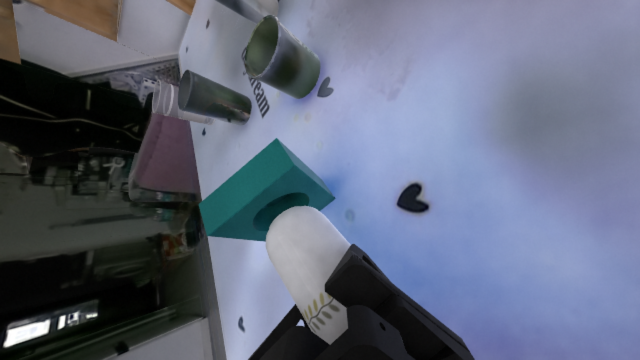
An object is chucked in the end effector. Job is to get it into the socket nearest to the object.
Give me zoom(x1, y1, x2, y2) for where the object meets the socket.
zoom(190, 150, 390, 350)
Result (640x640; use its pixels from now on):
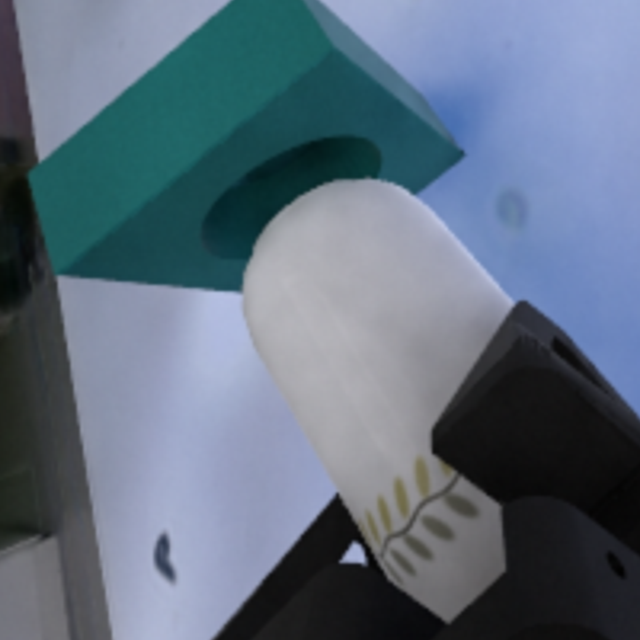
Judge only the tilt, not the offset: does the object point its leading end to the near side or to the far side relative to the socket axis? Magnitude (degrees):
1° to the far side
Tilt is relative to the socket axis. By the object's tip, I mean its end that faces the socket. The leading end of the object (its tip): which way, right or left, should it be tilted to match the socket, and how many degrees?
Right, 7°
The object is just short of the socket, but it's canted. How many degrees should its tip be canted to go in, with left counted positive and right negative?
-7°
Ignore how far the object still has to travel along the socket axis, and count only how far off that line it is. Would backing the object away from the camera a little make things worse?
No
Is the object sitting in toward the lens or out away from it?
in
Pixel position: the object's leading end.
(310, 225)
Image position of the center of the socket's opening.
(297, 201)
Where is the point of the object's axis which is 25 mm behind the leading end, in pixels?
(357, 290)
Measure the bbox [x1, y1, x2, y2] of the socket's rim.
[200, 135, 381, 260]
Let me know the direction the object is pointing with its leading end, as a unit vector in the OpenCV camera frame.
[-0.61, -0.64, 0.47]
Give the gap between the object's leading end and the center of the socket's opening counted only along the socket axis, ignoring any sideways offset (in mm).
15.4
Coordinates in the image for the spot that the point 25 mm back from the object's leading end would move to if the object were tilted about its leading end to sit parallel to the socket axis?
(348, 297)
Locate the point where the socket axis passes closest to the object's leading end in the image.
(317, 239)
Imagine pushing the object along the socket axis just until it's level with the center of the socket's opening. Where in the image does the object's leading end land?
(289, 186)
